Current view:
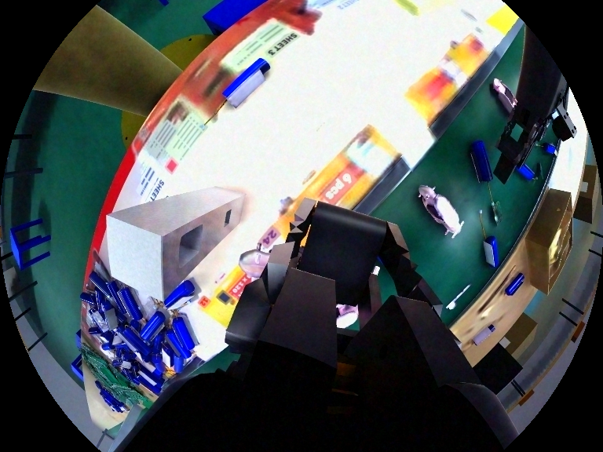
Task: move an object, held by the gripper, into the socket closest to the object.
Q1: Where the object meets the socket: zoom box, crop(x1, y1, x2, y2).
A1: crop(130, 200, 270, 340)
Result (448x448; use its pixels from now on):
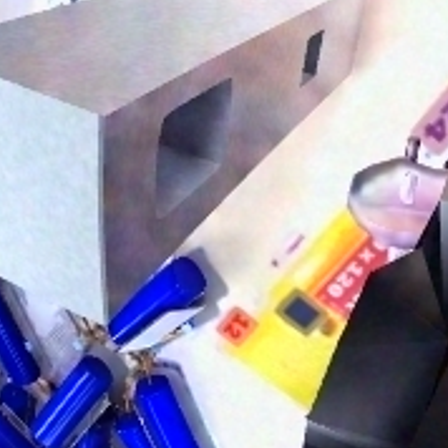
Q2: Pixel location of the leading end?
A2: (349, 190)
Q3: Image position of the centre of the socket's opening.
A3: (196, 144)
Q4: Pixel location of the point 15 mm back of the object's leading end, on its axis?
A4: (425, 205)
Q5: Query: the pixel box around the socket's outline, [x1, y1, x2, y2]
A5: [154, 71, 235, 228]
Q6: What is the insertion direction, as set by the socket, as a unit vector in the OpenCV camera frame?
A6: [-0.96, -0.25, -0.09]
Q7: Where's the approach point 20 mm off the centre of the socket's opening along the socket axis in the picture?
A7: (289, 173)
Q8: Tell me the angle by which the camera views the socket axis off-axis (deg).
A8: 67 degrees
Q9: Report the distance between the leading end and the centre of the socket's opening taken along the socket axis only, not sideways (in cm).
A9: 3.09 cm
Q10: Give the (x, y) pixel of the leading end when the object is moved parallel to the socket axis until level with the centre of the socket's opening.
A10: (207, 147)
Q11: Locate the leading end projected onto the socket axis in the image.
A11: (344, 189)
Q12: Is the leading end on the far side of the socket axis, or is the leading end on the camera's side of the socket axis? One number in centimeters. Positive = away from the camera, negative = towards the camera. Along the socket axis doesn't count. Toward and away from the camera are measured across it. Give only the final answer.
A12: 0.63
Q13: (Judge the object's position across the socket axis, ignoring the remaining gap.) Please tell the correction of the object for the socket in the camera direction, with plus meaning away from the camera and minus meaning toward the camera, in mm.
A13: -6.3 mm
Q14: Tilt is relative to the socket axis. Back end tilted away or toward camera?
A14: away
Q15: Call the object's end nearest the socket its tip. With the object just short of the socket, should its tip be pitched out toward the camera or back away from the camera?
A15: Back away from the camera
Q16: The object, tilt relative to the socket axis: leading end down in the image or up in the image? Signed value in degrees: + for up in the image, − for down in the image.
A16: -4
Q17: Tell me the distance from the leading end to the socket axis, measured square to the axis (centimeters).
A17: 0.63 cm
